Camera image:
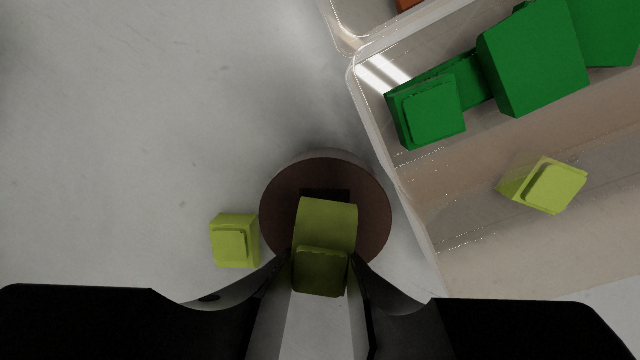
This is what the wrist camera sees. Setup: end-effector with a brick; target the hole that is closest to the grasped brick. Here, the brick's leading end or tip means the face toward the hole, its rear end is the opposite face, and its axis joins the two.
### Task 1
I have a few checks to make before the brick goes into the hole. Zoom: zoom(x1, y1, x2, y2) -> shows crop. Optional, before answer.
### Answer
zoom(250, 140, 400, 290)
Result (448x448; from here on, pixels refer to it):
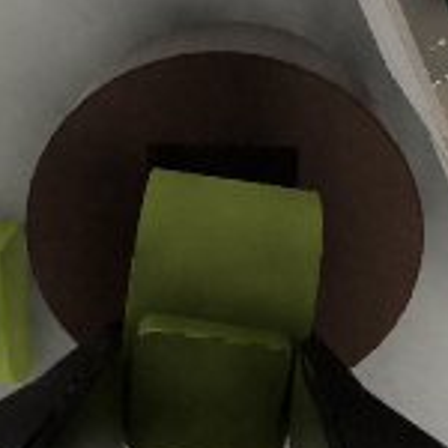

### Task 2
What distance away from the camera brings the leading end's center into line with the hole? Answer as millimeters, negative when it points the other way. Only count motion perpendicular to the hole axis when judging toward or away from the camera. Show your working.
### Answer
Leading end at (217, 289), hole at (221, 246)
Gap along the axis ≈ 18.6 mm
Pushed straight in, it lands at (222, 243)
Its miss has a component of 3.0 px towards the camera
Scale that way ≈ 3.96 px/mm
Offset = 3.0 / 3.96 = 0.8 mm
Answer: 0.8

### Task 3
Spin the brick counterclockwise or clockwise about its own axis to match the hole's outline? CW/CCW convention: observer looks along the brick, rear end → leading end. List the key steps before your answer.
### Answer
Across its leading end, its midline runs from (138, 277) to (297, 301)
Matched to the hole, that would run from (138, 286) to (298, 292)
So it's rolled about 7° clockwise
Answer: Counterclockwise

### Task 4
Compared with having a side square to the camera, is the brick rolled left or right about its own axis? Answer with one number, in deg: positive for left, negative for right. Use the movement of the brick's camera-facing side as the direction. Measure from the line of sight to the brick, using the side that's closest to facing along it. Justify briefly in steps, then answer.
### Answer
Across its leading end, its midline runs from (138, 277) to (297, 301)
Square to the camera, that would run from (138, 282) to (297, 296)
So it's rolled about 4° right
Answer: -4

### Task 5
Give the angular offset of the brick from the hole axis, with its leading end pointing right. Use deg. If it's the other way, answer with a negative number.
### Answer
-1

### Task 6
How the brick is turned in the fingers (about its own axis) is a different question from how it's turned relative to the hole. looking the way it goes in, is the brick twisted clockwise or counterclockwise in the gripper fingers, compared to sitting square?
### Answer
clockwise

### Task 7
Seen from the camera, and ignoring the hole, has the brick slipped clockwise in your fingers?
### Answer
Yes
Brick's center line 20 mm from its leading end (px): (213, 350)
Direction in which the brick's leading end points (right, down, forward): [0.05, -0.31, 0.95]
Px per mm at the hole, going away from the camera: 3.9
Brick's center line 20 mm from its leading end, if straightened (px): (211, 353)
